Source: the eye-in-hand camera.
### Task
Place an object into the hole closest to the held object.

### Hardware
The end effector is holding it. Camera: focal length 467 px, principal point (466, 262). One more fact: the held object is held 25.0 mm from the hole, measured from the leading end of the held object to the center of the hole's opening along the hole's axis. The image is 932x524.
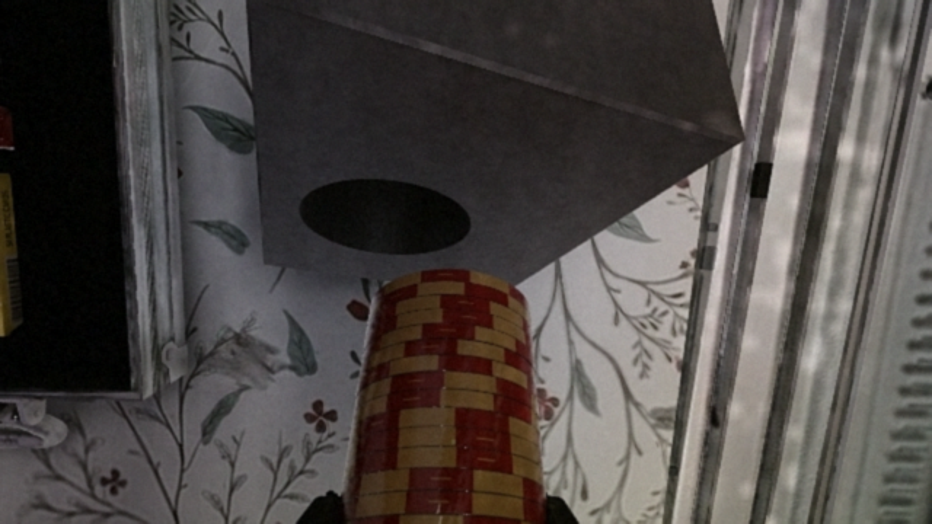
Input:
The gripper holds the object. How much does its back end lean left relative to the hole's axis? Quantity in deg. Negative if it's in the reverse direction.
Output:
+1

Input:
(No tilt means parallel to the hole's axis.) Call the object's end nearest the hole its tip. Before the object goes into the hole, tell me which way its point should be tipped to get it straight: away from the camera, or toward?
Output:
Toward

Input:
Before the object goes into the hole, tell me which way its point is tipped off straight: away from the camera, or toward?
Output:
Away

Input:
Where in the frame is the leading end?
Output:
(450, 315)

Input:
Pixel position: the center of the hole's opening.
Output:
(387, 223)

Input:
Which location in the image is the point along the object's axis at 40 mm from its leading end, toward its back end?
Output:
(444, 489)

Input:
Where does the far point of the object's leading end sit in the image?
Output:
(443, 350)

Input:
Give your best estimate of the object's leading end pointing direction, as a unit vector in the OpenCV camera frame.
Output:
[0.01, -0.80, 0.60]

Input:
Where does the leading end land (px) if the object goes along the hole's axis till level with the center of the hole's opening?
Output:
(453, 225)
